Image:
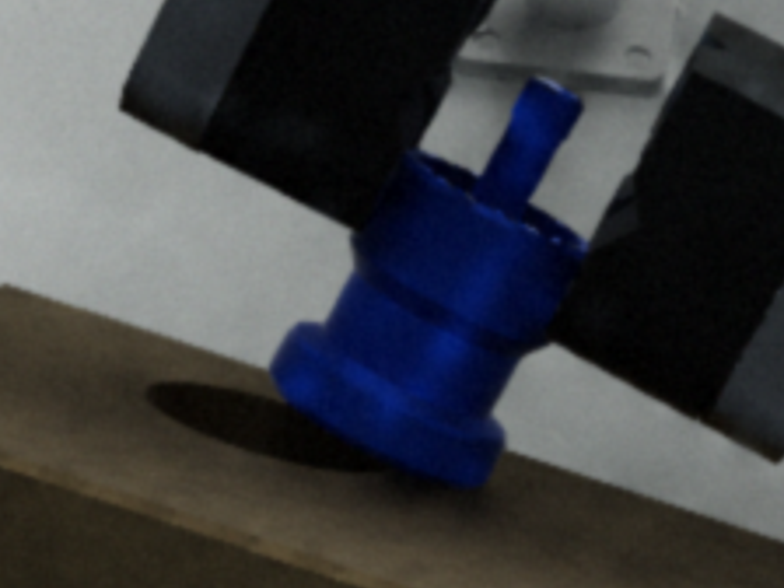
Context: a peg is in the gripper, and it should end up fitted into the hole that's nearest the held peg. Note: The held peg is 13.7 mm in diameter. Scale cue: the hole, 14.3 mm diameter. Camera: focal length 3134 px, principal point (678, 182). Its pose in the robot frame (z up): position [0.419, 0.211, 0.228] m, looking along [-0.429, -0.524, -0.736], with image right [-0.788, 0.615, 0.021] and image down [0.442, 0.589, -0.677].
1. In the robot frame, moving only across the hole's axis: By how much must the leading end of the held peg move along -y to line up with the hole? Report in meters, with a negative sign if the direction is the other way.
0.004
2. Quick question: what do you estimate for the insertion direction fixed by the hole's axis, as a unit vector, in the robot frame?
[0.61, 0.31, -0.73]
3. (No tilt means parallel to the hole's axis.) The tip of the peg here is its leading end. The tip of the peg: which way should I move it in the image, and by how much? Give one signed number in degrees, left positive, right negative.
-10.9°
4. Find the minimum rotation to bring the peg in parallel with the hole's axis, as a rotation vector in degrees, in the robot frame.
[5, 7, 7]
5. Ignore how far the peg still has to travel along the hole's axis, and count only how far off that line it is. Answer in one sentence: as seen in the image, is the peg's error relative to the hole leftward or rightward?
Its error is rightward.
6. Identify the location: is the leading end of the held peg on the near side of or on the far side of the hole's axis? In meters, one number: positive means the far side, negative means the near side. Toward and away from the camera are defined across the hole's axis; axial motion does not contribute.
0.000
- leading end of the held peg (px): (374, 430)
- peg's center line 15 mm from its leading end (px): (502, 193)
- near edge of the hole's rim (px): (259, 454)
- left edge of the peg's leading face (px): (264, 373)
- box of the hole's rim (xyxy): [144, 382, 393, 473]
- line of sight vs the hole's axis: 77.4°
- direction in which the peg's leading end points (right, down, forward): [-0.48, 0.87, 0.08]
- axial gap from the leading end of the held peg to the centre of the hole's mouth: 0.002 m
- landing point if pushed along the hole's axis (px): (365, 457)
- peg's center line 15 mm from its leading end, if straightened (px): (454, 174)
